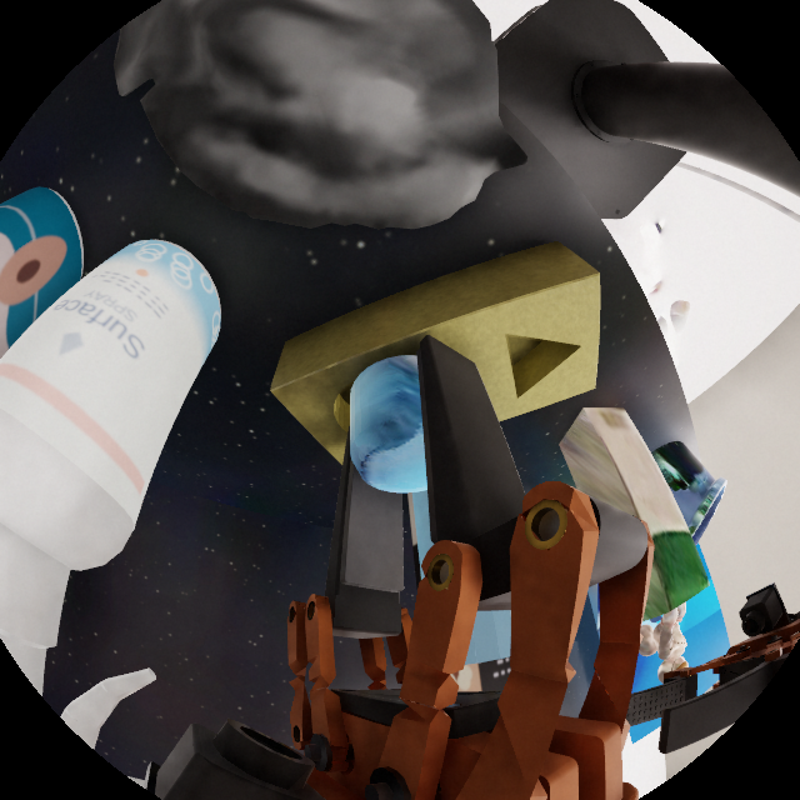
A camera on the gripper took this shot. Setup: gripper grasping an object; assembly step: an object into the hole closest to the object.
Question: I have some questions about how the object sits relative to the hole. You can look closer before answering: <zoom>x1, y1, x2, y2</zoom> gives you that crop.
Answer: <zoom>230, 250, 490, 510</zoom>
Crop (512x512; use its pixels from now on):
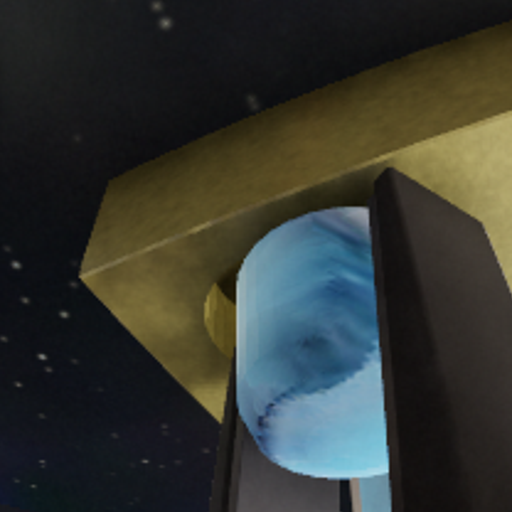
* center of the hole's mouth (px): (304, 318)
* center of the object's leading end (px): (341, 289)
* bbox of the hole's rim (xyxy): [205, 242, 403, 379]
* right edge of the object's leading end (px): (444, 279)
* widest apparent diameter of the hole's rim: 200 px
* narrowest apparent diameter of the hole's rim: 136 px
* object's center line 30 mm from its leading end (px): (361, 428)
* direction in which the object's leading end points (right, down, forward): [-0.10, -0.72, 0.68]
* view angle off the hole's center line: 48°
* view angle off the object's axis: 46°
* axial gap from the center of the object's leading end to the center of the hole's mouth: 4 mm
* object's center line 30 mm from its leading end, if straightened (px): (357, 427)
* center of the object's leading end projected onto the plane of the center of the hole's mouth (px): (340, 274)
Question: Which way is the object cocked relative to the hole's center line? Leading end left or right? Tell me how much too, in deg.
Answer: left, 1°
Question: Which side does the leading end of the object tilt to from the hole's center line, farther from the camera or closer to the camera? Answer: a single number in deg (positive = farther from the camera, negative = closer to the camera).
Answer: -1
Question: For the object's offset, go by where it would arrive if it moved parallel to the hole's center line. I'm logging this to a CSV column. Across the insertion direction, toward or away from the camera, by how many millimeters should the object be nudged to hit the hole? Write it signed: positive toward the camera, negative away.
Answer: -12
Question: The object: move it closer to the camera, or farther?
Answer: Farther
